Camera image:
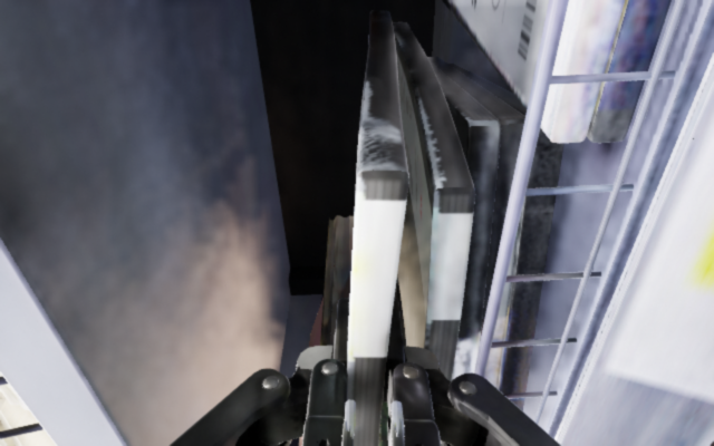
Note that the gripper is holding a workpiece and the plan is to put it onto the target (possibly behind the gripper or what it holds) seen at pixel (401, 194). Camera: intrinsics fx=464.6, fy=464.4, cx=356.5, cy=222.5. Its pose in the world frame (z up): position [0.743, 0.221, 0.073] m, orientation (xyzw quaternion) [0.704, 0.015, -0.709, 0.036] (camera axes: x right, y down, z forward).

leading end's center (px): (387, 204)
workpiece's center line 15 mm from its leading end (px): (358, 203)
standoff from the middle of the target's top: 9.6 mm
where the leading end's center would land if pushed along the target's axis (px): (406, 203)
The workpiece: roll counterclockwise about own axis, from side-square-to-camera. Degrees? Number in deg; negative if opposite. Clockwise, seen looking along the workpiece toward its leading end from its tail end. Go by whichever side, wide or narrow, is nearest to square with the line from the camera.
-32
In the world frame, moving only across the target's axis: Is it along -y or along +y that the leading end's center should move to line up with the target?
+y
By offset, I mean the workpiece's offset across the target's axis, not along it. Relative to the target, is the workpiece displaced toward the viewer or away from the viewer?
Toward the viewer
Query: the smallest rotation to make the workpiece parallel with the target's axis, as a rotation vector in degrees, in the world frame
[5, 1, 0]
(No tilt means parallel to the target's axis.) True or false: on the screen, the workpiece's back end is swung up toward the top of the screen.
True
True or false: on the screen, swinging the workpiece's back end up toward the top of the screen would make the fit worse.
True
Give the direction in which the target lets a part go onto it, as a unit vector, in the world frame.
[0.00, 0.00, -1.00]
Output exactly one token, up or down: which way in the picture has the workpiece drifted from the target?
down
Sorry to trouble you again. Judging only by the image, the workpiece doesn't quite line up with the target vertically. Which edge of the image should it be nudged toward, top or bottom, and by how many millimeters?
Top, 4.9 mm
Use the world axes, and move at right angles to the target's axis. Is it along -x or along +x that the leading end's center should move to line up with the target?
-x
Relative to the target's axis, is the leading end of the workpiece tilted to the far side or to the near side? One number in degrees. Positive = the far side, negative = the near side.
-1
